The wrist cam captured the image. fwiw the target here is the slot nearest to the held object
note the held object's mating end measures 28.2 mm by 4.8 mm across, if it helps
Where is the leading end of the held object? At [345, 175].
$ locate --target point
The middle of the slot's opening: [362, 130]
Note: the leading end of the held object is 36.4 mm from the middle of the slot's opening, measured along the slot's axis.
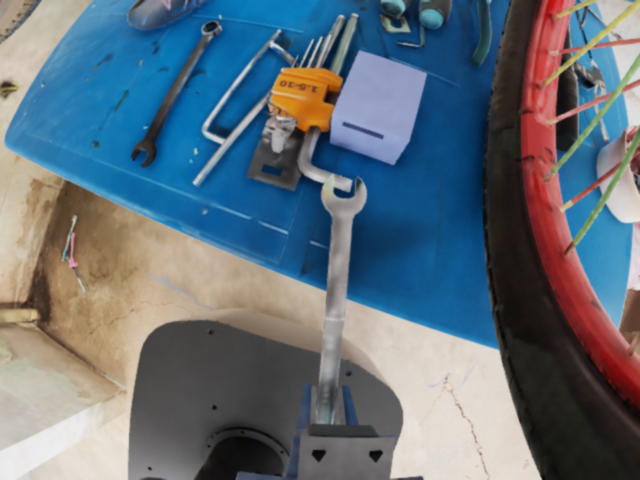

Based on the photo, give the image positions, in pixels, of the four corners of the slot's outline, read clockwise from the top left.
[342, 121], [384, 135], [382, 139], [341, 125]

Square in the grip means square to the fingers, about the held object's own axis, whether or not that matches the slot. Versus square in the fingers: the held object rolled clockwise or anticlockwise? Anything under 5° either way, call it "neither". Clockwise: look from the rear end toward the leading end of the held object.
neither

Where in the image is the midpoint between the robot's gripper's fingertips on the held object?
[325, 396]

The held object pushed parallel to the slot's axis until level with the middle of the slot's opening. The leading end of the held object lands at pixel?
[362, 128]

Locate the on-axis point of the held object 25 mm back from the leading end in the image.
[342, 214]

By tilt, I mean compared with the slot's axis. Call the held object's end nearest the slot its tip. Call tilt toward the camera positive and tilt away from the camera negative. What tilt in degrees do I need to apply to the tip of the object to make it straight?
-3°

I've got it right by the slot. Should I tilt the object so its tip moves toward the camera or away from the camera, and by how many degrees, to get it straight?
Tip away from the camera, 3°

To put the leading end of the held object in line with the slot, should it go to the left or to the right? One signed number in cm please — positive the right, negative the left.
+0.1

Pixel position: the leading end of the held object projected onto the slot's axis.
[345, 177]

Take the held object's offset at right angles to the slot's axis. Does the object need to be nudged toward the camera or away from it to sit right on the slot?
Away from it

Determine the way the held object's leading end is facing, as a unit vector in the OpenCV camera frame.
[0.08, -0.99, 0.08]

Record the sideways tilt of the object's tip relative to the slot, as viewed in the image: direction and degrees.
Left, 15°
